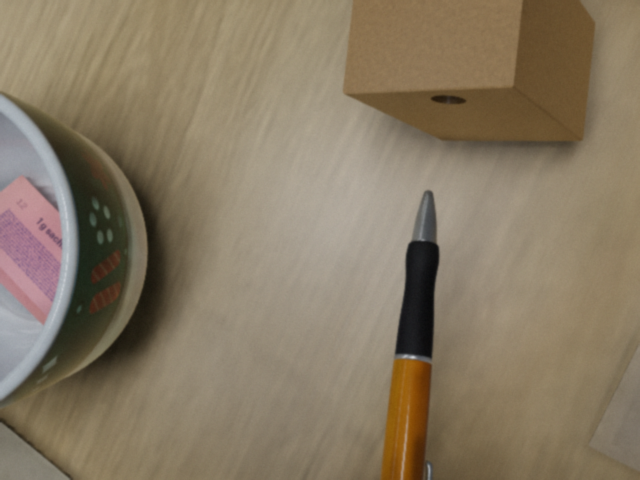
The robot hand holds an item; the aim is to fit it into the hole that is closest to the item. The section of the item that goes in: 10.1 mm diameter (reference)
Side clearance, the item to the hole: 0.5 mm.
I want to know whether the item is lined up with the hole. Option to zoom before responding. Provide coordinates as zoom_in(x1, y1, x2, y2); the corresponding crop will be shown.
zoom_in(270, 20, 580, 330)
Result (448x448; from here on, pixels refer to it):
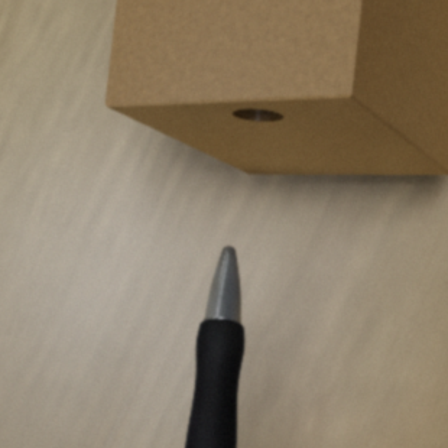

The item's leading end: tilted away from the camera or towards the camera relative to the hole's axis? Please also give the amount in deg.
Away, 15°

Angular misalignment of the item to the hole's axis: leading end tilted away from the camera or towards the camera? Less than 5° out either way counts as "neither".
Away

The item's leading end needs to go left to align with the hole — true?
No

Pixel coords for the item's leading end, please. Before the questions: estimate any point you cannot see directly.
(229, 247)

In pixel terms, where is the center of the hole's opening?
(257, 115)

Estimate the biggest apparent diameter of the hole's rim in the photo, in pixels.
51 px

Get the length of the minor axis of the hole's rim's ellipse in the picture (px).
12 px

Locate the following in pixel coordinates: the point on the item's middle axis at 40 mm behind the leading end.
(212, 429)

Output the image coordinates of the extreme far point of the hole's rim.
(257, 121)

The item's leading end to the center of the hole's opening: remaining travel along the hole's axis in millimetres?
29.3 mm

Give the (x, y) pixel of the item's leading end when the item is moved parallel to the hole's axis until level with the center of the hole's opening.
(244, 113)
